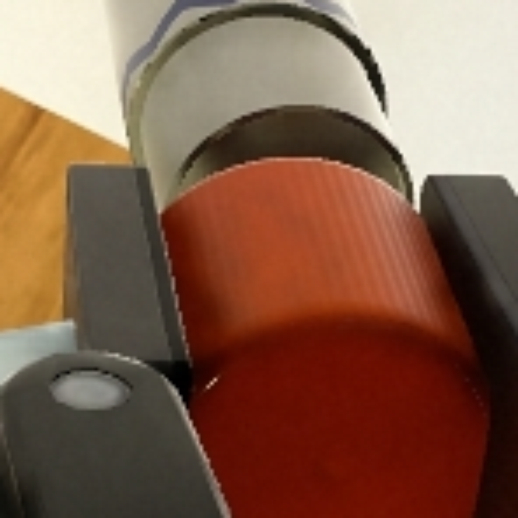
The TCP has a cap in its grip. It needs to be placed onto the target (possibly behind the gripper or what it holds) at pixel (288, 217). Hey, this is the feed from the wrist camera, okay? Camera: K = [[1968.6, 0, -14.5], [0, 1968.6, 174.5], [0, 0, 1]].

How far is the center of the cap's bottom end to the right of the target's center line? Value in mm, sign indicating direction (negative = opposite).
-2.7
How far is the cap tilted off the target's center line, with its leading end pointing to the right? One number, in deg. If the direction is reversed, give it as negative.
0.8
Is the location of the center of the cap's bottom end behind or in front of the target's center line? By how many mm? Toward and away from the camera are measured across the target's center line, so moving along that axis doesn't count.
In front, 2.8 mm
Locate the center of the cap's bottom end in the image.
(280, 296)
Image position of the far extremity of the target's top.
(319, 318)
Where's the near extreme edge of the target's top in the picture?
(255, 110)
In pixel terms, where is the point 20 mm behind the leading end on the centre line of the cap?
(318, 434)
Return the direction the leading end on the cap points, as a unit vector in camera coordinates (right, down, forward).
[-0.01, -0.47, 0.88]
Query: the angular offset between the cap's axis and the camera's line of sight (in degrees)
33.0 degrees
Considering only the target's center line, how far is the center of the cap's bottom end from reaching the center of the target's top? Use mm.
16.2 mm
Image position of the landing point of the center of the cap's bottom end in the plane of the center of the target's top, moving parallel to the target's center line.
(252, 201)
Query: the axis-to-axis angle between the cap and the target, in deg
1.2 degrees
